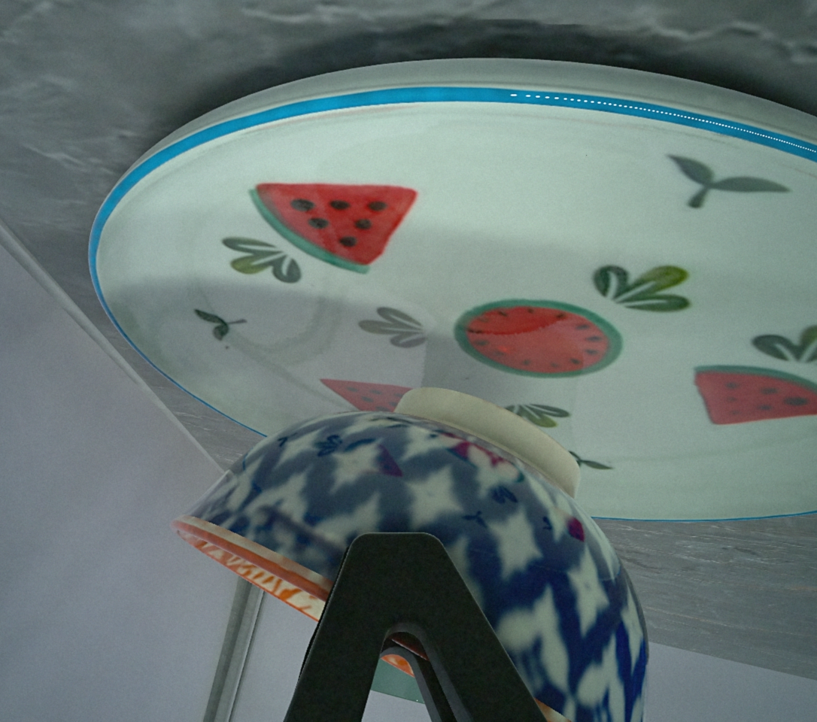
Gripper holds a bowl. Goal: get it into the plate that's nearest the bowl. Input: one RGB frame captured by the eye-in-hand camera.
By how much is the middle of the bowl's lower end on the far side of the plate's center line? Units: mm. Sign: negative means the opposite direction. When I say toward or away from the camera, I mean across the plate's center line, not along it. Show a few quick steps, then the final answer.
Leading end at (488, 437), plate at (495, 398)
Gap along the axis ≈ 7.4 mm
Pushed straight in, it lands at (493, 410)
Its miss has a component of 12.6 px away from the camera
Scale that way ≈ 1.46 px/mm
Offset = 12.6 / 1.46 = 8.6 mm
=> +8.6

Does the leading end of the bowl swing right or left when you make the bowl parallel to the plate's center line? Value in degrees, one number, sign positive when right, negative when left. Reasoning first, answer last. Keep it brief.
Leading end at (488, 437)
50 mm back along its center line: (403, 617)
If it were straight, that would be at (456, 637)
The difference has a component of 55.5 px left
At about 4.35 px/mm, that's 55.5 / 4.35 = 12.8 mm
Its rear end leans asin(12.8 / 50) = 15° that way, so its leading end points right
=> -15

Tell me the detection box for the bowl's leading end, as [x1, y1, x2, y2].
[403, 383, 583, 486]

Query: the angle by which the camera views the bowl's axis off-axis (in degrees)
70°

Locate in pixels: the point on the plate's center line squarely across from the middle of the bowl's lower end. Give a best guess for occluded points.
(491, 425)
